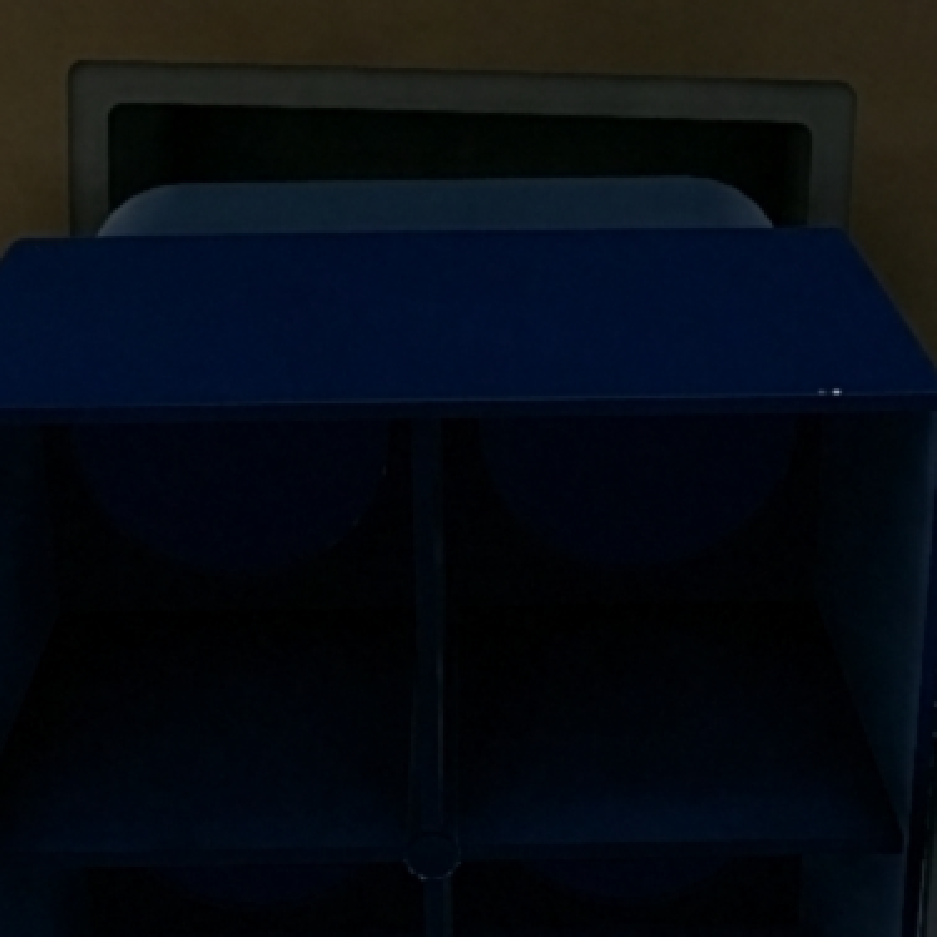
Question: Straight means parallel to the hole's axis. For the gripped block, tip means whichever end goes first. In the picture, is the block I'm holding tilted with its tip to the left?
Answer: Yes
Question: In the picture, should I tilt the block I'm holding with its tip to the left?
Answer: No
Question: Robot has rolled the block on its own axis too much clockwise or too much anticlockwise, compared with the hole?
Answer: anticlockwise
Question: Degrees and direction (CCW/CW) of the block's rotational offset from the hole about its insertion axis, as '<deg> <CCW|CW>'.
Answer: 2 CCW
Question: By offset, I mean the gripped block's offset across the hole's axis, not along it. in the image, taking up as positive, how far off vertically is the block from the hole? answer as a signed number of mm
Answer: -3 mm
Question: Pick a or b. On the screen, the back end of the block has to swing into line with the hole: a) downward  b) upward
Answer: b
